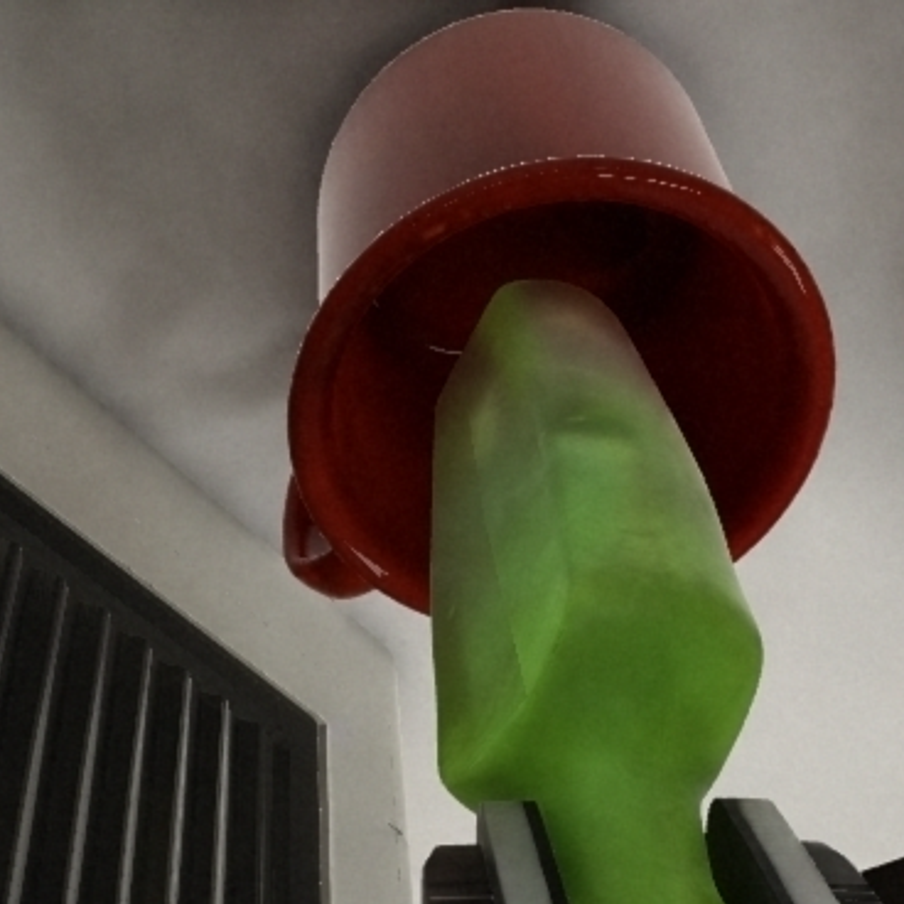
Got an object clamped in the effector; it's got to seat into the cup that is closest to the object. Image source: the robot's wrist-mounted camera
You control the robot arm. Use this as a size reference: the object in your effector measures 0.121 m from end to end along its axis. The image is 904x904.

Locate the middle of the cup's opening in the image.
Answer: (561, 436)

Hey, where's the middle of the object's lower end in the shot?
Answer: (527, 370)

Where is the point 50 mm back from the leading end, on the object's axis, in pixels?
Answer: (567, 569)

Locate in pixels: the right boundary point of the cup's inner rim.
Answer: (813, 373)

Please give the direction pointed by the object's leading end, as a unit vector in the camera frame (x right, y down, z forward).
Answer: [-0.05, -0.73, 0.68]

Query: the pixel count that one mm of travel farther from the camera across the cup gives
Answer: 4.9

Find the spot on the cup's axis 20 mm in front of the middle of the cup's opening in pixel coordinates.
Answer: (578, 510)

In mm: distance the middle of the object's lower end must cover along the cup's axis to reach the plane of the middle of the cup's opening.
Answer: 2.3 mm

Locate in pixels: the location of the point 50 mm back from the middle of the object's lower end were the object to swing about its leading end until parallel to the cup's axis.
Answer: (569, 574)

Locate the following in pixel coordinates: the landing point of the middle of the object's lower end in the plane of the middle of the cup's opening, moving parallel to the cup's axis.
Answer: (525, 363)

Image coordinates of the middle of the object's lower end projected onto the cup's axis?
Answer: (563, 444)

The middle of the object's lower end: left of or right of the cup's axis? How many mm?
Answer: Left, 3.2 mm

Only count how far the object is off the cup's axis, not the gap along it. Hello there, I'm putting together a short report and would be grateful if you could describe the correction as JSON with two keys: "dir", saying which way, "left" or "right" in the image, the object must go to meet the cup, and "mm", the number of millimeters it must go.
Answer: {"dir": "right", "mm": 3.2}

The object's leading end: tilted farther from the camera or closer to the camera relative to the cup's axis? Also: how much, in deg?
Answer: Farther, 1°

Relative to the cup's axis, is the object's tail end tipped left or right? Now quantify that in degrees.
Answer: 0°

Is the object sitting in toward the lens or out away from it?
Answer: in

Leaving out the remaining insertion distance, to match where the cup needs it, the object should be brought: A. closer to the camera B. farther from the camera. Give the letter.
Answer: B
